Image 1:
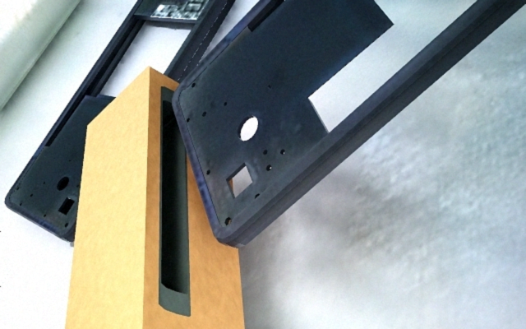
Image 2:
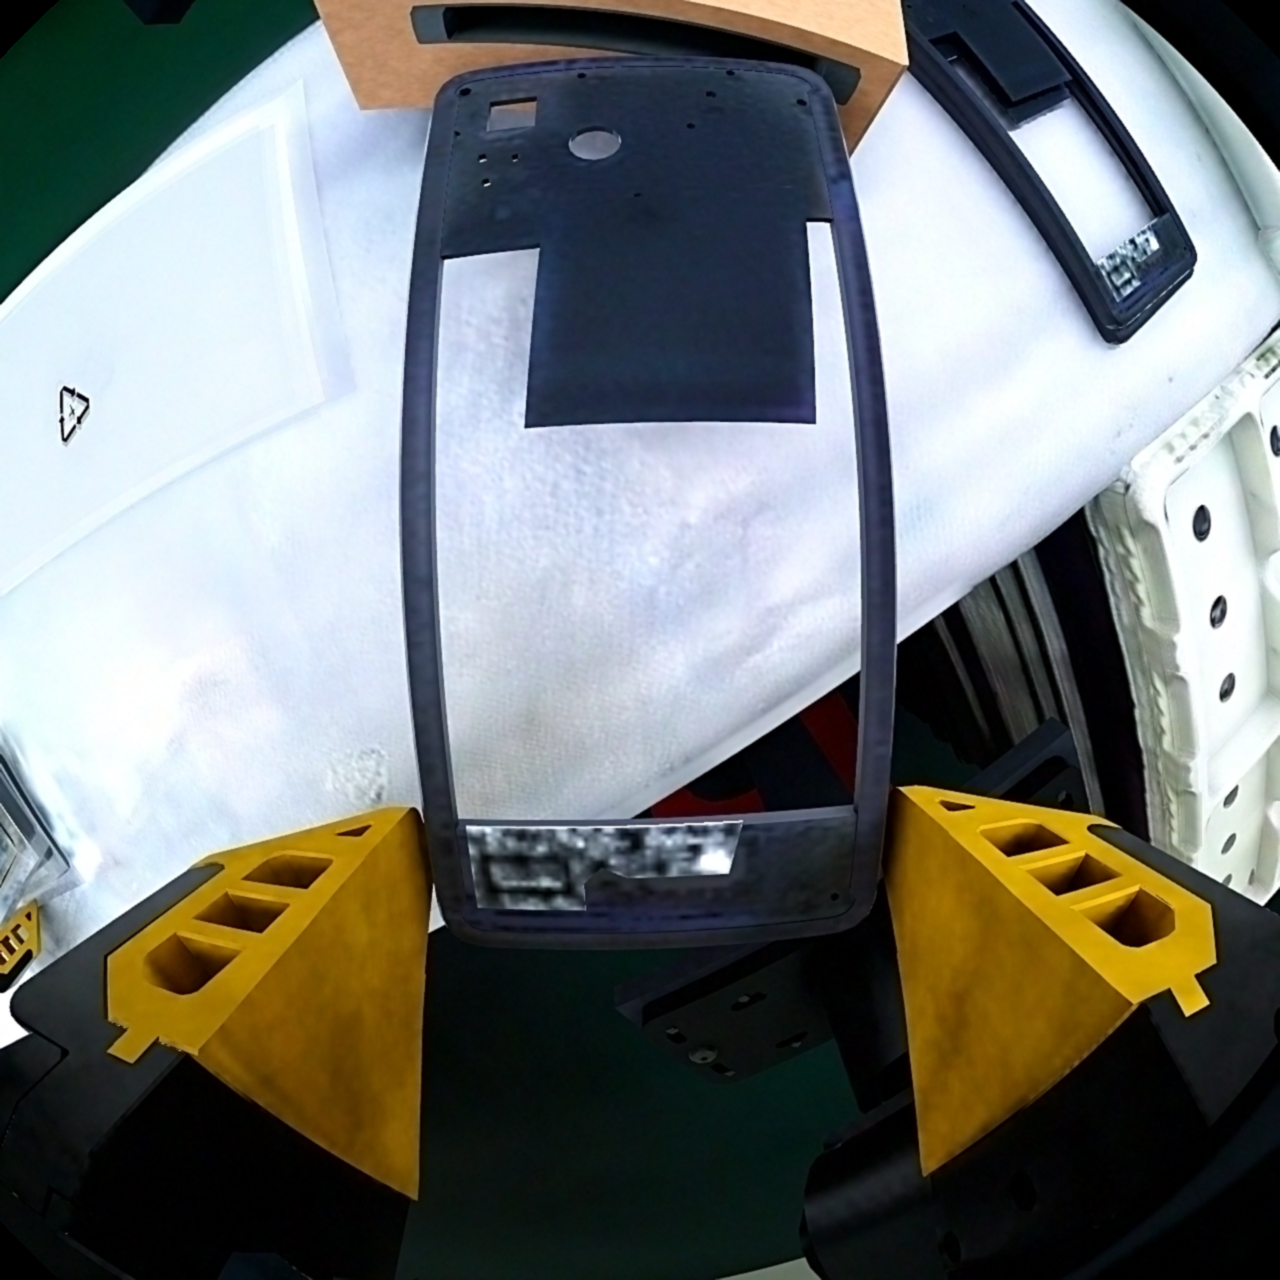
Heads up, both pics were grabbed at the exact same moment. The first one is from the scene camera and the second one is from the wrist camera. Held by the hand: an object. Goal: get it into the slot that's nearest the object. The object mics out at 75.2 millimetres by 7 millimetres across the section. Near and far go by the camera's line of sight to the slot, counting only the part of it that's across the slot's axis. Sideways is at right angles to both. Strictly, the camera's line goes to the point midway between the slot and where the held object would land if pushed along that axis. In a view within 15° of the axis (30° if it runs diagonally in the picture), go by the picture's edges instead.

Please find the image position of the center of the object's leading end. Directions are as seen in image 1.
[195, 168]

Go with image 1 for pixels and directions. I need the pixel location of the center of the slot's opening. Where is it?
[174, 186]

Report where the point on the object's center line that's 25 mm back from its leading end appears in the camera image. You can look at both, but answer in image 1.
[246, 118]

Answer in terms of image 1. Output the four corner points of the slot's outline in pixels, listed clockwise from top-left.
[162, 98], [183, 109], [187, 295], [161, 286]

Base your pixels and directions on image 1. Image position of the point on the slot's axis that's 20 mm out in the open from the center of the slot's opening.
[212, 156]

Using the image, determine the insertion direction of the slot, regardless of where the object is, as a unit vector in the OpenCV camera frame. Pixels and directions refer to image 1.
[-0.69, 0.50, 0.52]

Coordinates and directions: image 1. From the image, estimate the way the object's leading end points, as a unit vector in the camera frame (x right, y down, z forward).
[-0.70, 0.64, 0.34]

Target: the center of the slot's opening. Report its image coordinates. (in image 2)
[630, 33]

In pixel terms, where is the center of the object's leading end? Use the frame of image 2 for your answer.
[632, 64]

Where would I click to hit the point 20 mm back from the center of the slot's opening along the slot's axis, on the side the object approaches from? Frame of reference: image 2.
[609, 86]

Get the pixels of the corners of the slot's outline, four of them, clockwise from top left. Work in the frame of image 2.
[440, 7], [830, 61], [815, 93], [447, 40]

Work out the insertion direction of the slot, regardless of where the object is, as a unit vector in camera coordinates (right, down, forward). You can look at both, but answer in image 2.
[0.18, -0.98, -0.03]

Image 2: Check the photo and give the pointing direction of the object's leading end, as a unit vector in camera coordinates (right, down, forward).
[-0.03, -0.99, -0.11]

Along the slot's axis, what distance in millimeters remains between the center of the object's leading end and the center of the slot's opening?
9.8 mm

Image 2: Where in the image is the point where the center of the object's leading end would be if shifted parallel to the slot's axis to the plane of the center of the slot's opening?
[641, 40]

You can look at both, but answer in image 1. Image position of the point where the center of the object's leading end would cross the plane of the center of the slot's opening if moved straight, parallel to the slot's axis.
[177, 182]

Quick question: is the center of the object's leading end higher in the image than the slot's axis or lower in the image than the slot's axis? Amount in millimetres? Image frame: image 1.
0.4 mm higher

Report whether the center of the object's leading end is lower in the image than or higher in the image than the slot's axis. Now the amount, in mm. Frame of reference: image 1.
0.4 mm higher

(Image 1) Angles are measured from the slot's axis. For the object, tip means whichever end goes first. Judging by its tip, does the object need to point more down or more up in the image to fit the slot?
up

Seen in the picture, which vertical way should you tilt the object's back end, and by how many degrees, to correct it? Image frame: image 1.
Down, 5°

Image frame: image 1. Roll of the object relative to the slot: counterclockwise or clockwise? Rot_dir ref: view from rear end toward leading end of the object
counterclockwise

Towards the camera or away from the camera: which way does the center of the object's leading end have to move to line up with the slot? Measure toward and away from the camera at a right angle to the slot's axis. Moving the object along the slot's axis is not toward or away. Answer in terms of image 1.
towards

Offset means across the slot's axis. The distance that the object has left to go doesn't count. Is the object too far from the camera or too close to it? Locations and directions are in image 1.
Too far from the camera, by 2.8 mm.

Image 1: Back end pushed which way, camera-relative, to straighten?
Toward the camera.

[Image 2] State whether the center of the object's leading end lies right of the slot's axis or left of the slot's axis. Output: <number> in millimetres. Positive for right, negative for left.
2.7

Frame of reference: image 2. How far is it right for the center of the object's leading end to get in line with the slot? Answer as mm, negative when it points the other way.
-2.7
